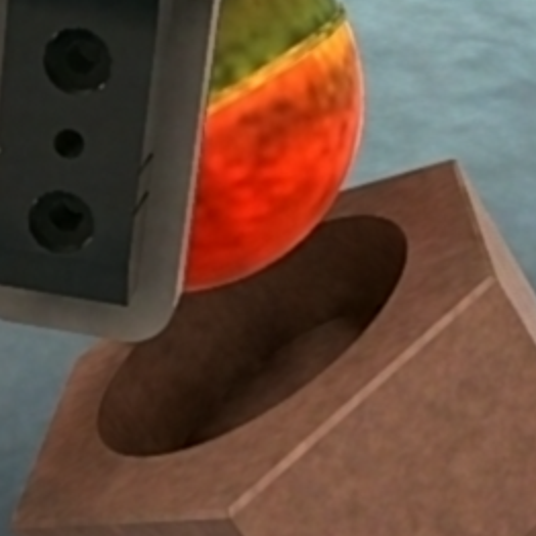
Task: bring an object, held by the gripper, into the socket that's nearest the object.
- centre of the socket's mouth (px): (250, 324)
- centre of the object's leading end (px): (257, 260)
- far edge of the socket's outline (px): (219, 272)
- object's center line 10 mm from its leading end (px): (222, 194)
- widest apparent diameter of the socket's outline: 368 px
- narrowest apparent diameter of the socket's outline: 142 px
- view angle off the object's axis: 73°
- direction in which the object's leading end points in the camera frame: [0.44, 0.88, 0.15]
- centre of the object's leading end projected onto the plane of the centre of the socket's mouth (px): (277, 292)

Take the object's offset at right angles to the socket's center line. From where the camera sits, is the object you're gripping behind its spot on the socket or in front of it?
Behind

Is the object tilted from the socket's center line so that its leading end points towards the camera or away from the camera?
towards

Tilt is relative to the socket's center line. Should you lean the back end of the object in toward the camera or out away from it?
toward

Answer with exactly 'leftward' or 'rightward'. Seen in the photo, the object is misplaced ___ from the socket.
rightward

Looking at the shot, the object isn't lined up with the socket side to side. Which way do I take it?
Left

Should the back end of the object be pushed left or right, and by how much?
Left, 5°

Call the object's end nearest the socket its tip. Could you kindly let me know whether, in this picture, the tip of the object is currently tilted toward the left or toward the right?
The tip is tilted toward the left.
